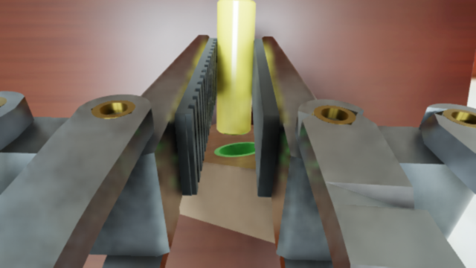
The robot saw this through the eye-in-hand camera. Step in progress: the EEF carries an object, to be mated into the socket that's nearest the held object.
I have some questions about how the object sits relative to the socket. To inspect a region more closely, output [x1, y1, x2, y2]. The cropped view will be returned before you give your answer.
[140, 0, 340, 200]
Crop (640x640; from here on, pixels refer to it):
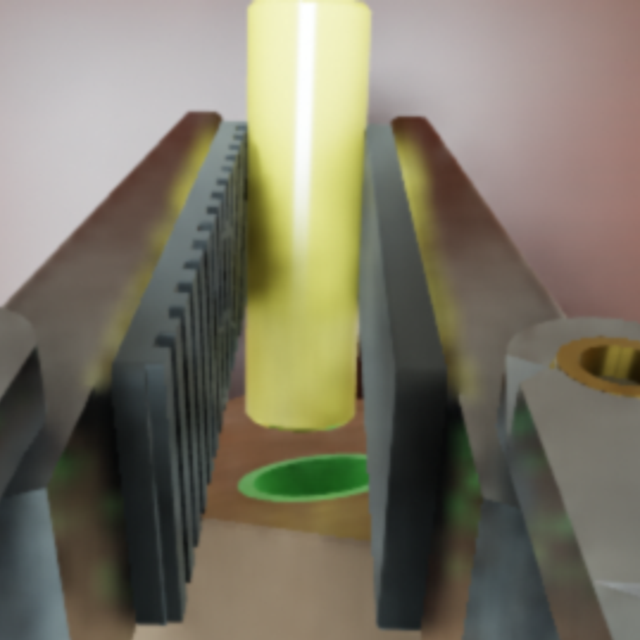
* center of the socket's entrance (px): (319, 475)
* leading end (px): (300, 426)
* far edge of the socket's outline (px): (317, 459)
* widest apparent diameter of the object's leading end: 100 px
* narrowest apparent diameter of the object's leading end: 30 px
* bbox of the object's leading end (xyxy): [250, 411, 350, 442]
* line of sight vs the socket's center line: 74 degrees
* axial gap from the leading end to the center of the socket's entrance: 6.8 mm
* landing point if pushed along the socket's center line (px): (305, 476)
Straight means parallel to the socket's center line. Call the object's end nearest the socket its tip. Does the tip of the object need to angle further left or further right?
Further right
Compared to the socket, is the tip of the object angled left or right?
Left.
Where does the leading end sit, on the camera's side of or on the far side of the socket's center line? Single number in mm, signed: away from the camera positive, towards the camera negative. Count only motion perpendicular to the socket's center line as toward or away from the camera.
0.3
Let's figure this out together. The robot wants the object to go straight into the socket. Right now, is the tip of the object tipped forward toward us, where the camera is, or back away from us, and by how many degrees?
Back away from us, 5 degrees.
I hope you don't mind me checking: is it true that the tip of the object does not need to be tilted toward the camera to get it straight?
No
